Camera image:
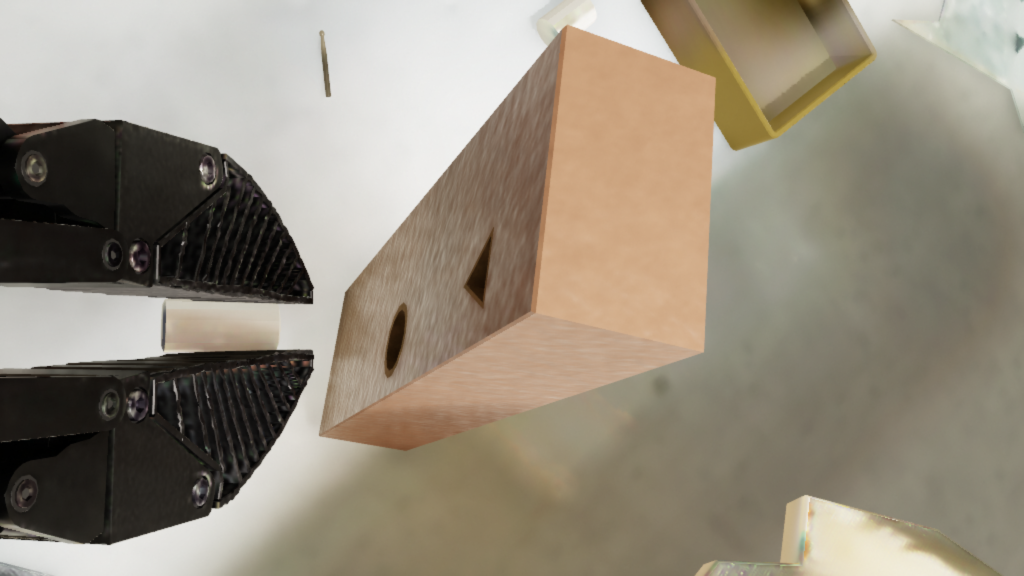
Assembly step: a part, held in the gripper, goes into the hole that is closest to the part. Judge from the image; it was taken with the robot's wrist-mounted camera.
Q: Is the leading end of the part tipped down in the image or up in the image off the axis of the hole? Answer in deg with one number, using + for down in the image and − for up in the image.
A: -11
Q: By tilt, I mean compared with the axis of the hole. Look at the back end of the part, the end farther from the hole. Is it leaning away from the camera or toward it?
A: Toward it
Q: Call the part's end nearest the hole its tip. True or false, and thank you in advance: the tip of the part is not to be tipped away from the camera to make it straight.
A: True
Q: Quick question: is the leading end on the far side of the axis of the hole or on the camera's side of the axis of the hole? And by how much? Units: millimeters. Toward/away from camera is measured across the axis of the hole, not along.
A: 9.5 mm to the far side
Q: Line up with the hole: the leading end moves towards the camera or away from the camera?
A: Towards
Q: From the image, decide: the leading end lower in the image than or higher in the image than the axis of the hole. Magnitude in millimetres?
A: 2.5 mm lower
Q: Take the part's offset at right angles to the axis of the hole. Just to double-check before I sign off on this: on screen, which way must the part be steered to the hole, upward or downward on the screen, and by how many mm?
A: Upward, 2.5 mm
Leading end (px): [277, 326]
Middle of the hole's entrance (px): [395, 340]
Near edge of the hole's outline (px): [402, 341]
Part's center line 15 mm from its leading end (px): [210, 325]
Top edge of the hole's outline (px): [402, 309]
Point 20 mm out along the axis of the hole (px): [311, 322]
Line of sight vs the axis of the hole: 78°
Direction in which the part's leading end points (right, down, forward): [0.91, 0.03, 0.42]
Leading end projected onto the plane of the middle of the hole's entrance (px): [385, 348]
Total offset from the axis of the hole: 9.8 mm
